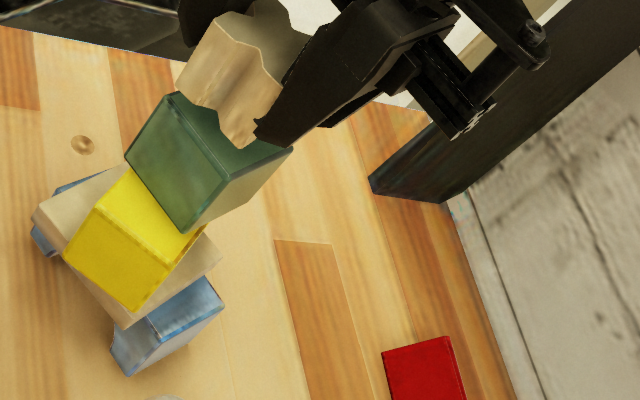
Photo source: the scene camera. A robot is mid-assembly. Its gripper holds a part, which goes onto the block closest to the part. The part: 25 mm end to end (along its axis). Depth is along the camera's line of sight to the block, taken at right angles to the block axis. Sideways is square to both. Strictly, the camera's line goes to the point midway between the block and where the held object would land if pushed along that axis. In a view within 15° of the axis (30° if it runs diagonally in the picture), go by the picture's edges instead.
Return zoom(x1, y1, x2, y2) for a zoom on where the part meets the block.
zoom(60, 0, 310, 250)
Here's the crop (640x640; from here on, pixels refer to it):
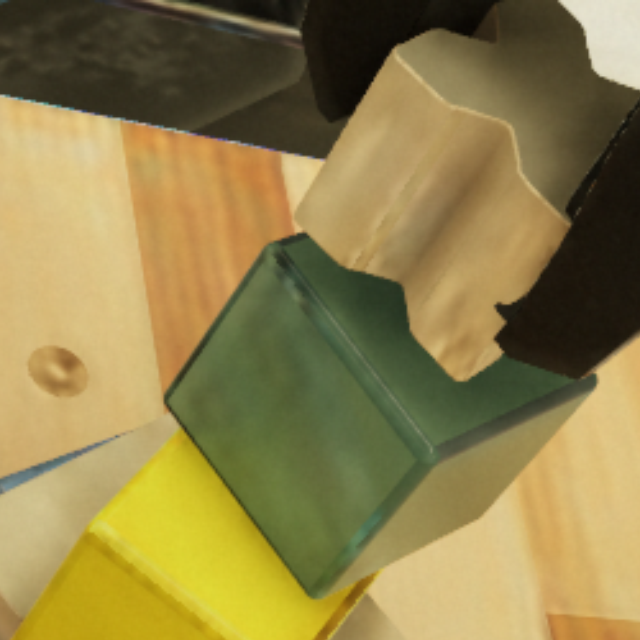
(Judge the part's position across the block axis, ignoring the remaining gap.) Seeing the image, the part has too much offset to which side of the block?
The left
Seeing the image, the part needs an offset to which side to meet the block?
The right
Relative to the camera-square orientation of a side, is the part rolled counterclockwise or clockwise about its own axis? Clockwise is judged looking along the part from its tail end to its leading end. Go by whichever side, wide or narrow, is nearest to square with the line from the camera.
Clockwise
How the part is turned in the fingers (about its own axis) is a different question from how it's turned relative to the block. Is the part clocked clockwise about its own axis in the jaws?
No
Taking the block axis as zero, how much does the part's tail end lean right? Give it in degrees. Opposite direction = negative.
-2
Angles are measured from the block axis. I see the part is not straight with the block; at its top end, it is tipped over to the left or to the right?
It is tipped to the left.
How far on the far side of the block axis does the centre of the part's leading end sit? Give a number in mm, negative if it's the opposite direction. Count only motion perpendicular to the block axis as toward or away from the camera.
-2
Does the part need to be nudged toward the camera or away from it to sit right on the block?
Away from it
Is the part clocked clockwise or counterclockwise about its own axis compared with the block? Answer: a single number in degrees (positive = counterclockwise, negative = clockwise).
8
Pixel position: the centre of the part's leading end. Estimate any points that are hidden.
(444, 257)
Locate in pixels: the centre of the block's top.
(441, 311)
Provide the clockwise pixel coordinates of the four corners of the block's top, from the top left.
(263, 239), (449, 175), (608, 379), (432, 462)
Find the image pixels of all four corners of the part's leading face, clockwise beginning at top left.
(287, 216), (430, 135), (591, 294), (459, 389)
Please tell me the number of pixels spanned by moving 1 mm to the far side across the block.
6.2
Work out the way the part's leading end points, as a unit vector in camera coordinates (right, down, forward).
[-0.49, 0.55, 0.68]
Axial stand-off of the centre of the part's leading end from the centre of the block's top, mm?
8 mm
